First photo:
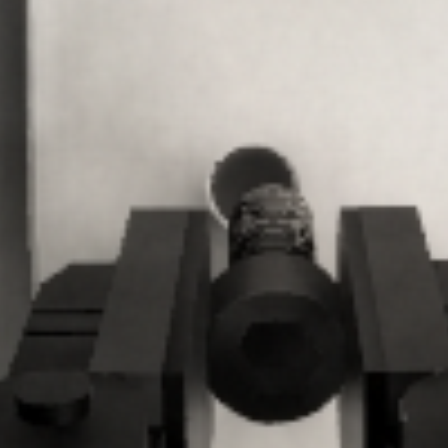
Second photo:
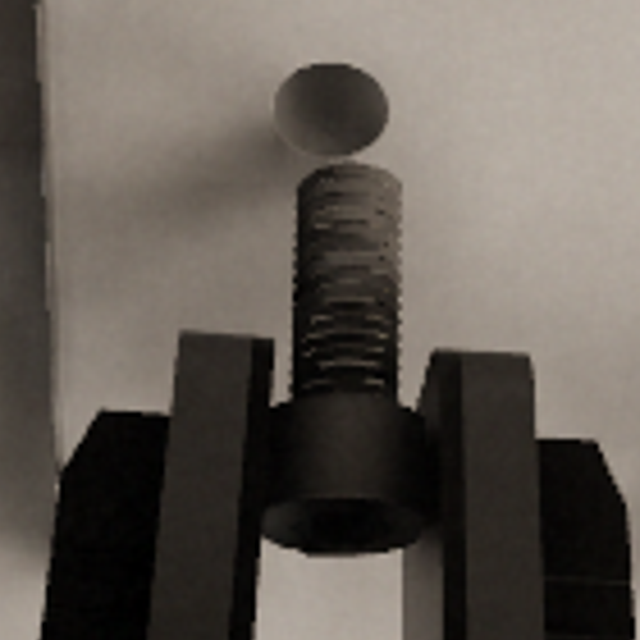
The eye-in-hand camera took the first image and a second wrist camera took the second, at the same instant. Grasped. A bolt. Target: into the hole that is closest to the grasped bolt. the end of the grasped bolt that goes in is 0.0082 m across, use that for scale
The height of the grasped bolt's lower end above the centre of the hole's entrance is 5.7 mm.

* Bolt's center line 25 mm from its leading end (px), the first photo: (275, 341)

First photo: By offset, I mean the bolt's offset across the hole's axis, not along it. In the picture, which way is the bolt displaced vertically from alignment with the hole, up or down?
Down

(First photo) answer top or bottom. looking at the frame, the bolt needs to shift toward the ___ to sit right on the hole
top
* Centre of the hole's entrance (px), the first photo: (253, 190)

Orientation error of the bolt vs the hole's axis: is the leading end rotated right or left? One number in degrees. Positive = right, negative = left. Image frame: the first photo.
0
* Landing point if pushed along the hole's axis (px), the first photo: (270, 220)
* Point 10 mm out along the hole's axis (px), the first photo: (253, 193)
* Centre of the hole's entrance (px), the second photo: (330, 112)
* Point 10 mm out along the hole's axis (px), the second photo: (331, 190)
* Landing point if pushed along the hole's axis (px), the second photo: (348, 144)

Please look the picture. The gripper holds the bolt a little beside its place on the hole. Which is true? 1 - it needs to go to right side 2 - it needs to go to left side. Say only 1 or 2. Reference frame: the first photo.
2

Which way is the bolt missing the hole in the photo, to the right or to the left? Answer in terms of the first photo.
It's missing it to the right.
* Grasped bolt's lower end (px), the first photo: (271, 222)
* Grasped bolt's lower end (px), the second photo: (349, 188)

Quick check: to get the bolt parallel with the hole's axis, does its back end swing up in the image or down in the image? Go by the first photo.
Up

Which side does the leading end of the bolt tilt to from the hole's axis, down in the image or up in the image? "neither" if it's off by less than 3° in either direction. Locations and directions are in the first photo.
Up
